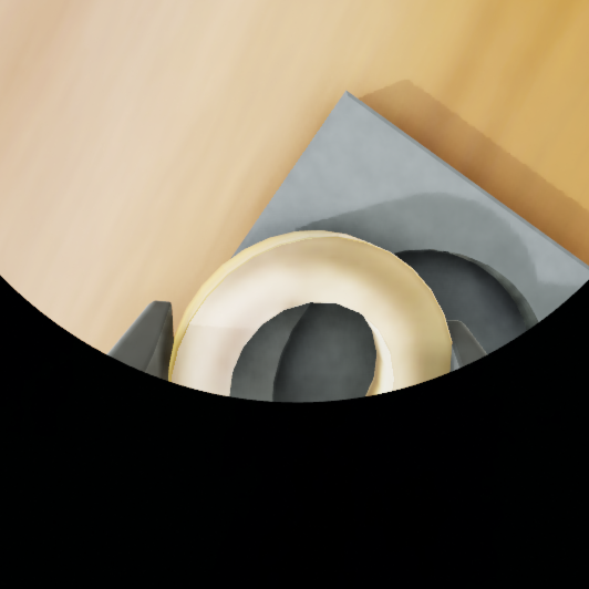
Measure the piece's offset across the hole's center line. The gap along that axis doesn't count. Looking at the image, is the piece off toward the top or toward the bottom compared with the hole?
It's off toward the top of the image.
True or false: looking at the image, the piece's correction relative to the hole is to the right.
True
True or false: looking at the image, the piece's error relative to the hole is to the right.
False
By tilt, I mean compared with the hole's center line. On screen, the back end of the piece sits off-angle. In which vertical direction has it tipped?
Down
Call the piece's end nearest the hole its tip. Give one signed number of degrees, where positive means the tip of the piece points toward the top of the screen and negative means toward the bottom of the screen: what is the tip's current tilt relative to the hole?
2
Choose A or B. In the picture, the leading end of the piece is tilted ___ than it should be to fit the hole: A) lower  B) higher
B
